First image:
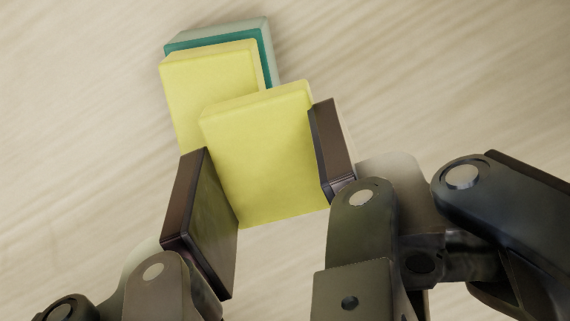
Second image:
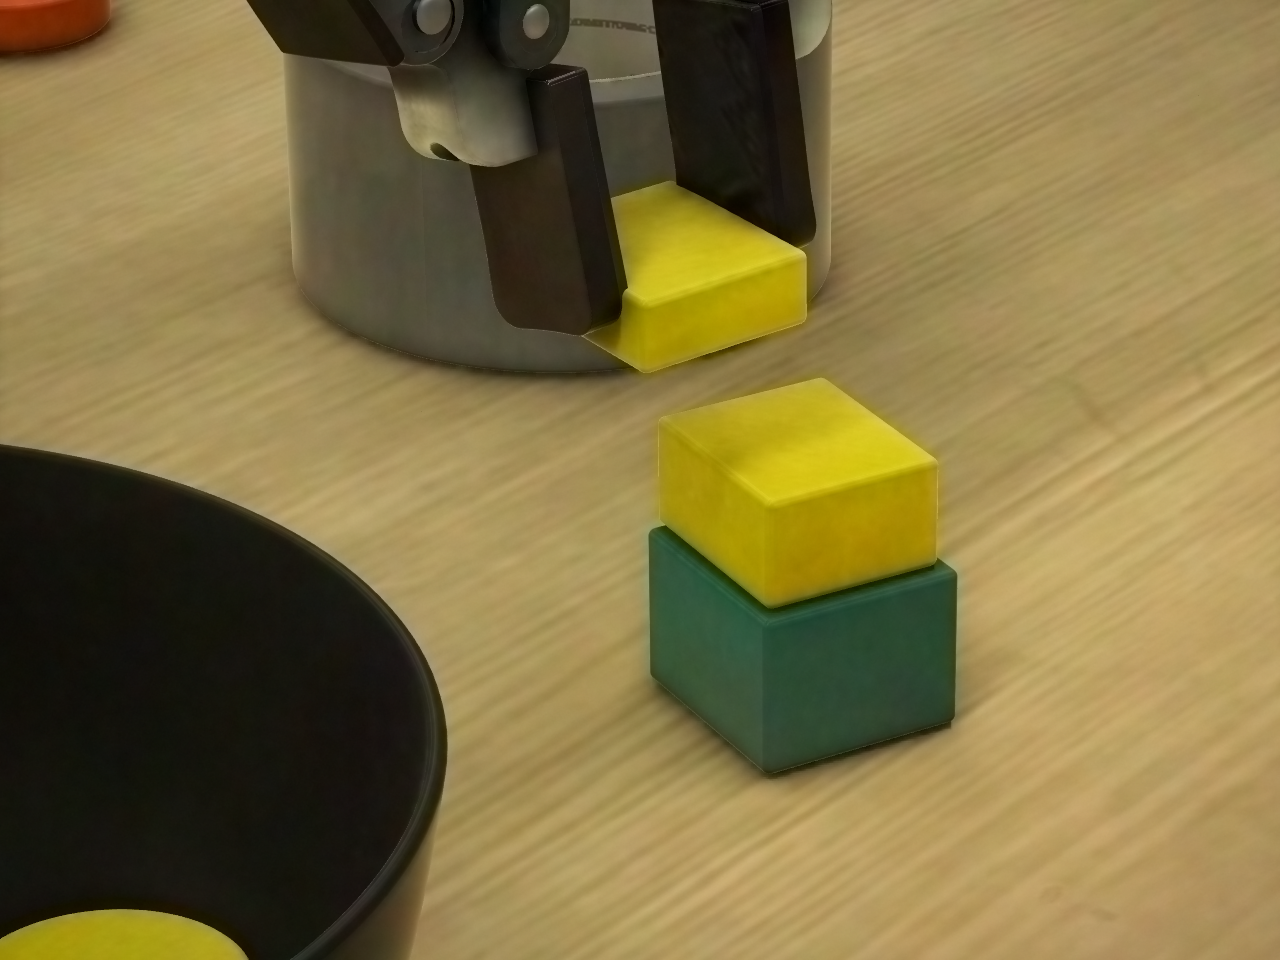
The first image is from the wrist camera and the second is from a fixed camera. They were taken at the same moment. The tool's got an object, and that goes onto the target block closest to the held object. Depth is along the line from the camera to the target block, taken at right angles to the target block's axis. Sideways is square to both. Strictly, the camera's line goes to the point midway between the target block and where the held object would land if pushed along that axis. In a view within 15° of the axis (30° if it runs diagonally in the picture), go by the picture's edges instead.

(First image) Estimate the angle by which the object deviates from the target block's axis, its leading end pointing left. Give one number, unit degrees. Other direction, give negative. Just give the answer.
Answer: 0
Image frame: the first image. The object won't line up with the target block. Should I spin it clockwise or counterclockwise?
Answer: Spin it 7° clockwise.
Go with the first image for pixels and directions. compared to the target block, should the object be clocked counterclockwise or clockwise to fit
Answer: clockwise
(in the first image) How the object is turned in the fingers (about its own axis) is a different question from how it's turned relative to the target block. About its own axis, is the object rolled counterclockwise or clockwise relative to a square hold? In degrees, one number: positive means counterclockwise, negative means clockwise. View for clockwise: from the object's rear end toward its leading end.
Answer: -6
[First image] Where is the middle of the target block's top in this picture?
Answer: (215, 109)
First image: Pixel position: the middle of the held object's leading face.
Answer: (273, 148)
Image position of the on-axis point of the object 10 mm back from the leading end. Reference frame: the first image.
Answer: (270, 162)
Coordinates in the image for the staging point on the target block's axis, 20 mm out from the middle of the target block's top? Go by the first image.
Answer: (202, 132)
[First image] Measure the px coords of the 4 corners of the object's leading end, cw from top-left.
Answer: (203, 106), (307, 76), (340, 188), (243, 212)
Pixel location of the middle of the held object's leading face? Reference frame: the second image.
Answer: (659, 310)
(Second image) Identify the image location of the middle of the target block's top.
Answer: (796, 437)
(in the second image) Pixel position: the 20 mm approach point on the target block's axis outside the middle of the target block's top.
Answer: (796, 307)
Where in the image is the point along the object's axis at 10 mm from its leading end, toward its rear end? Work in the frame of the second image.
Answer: (658, 245)
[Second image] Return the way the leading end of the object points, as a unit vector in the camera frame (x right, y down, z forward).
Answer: [0.02, 0.89, 0.45]
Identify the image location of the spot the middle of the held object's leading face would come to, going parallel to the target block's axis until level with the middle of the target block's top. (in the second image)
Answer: (660, 446)
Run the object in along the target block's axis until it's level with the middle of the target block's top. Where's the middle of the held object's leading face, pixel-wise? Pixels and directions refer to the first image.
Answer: (278, 122)
